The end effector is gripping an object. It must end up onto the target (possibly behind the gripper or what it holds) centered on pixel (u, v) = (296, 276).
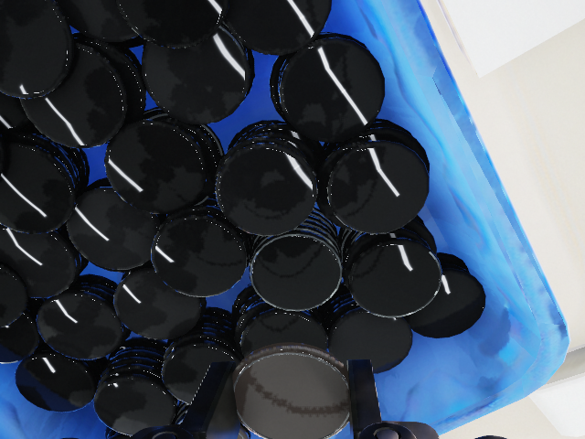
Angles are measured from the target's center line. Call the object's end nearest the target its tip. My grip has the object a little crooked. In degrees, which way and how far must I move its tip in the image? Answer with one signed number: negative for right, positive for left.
4.2°
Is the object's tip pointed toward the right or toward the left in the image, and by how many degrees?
Toward the right, 4.2°
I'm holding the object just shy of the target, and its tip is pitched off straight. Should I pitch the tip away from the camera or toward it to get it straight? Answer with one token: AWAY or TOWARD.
TOWARD
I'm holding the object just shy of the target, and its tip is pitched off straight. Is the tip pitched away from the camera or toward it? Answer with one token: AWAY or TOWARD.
AWAY
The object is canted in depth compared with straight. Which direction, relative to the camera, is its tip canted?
Away from the camera
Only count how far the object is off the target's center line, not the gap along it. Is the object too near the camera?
Yes
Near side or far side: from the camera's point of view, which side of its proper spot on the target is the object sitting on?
Near side
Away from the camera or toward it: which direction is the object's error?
Toward the camera.
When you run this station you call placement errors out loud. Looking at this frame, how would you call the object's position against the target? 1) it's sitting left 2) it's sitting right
1
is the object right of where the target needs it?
no
